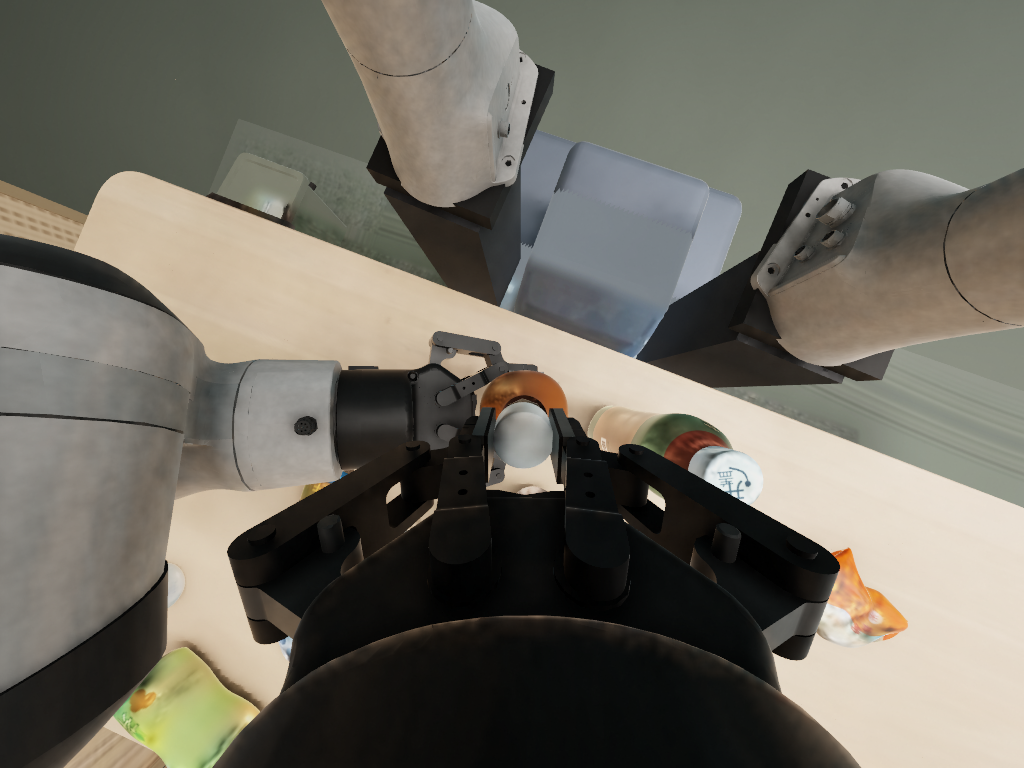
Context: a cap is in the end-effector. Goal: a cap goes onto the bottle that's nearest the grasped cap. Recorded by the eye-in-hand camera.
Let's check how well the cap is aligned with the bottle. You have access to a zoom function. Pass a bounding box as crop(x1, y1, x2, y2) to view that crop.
crop(460, 380, 560, 480)
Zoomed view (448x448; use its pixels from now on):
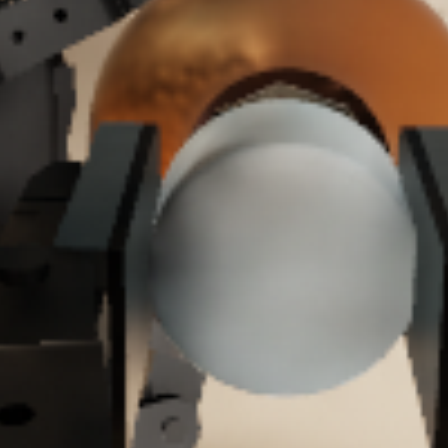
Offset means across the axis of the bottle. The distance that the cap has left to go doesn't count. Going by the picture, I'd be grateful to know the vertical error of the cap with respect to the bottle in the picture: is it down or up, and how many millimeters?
Down, 3.4 mm
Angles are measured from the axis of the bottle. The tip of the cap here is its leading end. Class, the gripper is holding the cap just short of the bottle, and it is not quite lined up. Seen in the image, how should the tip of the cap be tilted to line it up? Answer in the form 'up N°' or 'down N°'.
down 16°
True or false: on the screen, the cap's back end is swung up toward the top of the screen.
False
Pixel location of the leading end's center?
(281, 215)
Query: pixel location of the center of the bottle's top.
(284, 182)
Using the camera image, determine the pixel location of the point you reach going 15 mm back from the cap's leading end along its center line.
(284, 268)
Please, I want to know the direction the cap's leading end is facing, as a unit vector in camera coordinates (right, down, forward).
[0.02, -0.24, 0.97]
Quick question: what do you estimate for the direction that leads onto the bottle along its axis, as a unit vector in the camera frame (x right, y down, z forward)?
[0.03, 0.03, 1.00]
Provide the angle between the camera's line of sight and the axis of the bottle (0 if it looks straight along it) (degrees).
5 degrees
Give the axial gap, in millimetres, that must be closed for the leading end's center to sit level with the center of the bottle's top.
Can't tell exactly when looking along the axis: roughly 0 to 16 mm. A look from the side would settle it.
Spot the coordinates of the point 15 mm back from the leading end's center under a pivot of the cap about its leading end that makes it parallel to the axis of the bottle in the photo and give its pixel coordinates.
(282, 231)
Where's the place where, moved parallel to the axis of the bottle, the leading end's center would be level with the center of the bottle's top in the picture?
(281, 209)
